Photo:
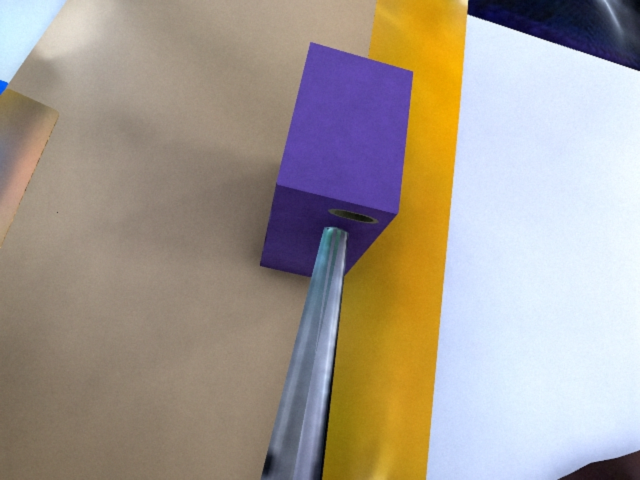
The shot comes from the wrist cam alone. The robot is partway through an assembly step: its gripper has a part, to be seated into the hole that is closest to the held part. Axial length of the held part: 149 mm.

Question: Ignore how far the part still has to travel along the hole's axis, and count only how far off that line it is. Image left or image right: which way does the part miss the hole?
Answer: Image left
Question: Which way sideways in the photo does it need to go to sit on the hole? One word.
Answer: right
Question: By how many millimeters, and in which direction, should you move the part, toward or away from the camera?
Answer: 6 mm toward the camera
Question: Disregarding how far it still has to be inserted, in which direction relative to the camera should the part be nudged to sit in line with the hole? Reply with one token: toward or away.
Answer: toward
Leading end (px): [337, 228]
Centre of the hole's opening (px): [353, 216]
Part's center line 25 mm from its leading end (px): [322, 307]
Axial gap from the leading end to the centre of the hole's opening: 2 mm
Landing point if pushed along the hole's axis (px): [337, 223]
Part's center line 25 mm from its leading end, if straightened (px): [323, 307]
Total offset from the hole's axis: 8 mm
